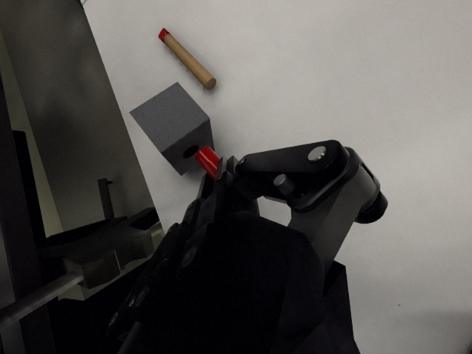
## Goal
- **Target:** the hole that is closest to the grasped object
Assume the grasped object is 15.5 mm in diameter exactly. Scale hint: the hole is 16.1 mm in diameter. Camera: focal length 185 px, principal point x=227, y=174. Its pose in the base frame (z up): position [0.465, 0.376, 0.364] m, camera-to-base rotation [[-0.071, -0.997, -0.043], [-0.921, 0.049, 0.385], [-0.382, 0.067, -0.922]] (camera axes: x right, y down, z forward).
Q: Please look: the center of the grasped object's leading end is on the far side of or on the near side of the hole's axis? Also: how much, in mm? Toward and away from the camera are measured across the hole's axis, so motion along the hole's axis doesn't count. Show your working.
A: Leading end at x=202, y=152, hole at x=190, y=152
Gap along the axis ≈ 8.0 mm
Pushed straight in, it lands at x=196, y=145
Its miss has a component of 1.3 px to the near side
Scale that way ≈ 0.5 px/mm
Offset = 1.3 / 0.5 = 2.6 mm
So: near side, 2.6 mm
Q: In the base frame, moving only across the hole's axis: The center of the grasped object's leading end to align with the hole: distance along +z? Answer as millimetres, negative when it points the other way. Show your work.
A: Move right ≈ -7.4 mm, along [0.58, -0.72, -0.38]
Move to the far side ≈ 2.6 mm, along [-0.24, 0.30, -0.92]
z: -7.4 × -0.38 + 2.6 × -0.92 = 0.4 mm
So: 0.4
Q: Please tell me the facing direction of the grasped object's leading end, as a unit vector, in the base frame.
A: [0.78, 0.62, 0.05]
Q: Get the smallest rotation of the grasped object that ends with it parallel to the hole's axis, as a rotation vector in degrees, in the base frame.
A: [-2, 2, 1]
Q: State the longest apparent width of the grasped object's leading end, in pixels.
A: 19 px
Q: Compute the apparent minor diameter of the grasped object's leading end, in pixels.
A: 6 px
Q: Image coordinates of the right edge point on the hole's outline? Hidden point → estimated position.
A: x=197, y=146
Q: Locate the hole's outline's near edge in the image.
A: x=187, y=149
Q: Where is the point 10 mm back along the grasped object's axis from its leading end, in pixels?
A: x=209, y=161
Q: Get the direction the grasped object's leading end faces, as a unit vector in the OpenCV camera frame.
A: [-0.64, -0.75, 0.16]
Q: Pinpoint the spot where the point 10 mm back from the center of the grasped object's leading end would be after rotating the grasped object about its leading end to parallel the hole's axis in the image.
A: x=209, y=161
